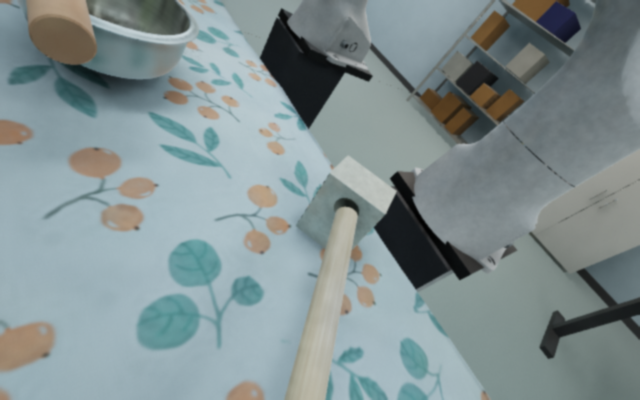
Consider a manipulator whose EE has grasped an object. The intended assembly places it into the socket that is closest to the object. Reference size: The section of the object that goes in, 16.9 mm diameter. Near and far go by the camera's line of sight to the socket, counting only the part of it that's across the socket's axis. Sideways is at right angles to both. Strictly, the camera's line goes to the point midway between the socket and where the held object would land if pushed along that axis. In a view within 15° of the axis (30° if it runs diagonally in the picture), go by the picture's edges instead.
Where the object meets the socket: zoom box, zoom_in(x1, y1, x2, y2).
zoom_in(280, 140, 410, 270)
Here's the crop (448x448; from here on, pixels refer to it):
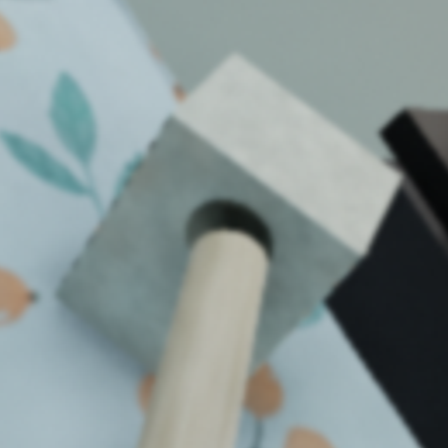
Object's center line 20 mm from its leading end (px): [215, 320]
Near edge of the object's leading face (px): [247, 233]

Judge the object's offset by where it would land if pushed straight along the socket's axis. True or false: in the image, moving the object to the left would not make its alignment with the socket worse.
True

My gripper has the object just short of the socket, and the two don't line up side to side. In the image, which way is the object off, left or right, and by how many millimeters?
Right, 2.4 mm
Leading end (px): [229, 258]
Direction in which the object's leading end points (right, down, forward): [0.22, -0.59, 0.78]
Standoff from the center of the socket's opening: 13.8 mm

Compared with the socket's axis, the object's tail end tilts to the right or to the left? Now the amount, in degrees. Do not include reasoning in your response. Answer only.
14 deg right

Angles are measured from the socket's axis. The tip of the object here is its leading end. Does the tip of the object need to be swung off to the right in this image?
Yes.

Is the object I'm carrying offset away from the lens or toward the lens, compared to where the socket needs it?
It's offset toward the lens.

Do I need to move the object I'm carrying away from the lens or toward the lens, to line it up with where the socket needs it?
I need to move it away from the lens.
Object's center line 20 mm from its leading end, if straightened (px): [195, 306]
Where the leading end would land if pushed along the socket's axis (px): [249, 229]
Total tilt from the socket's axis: 14 deg
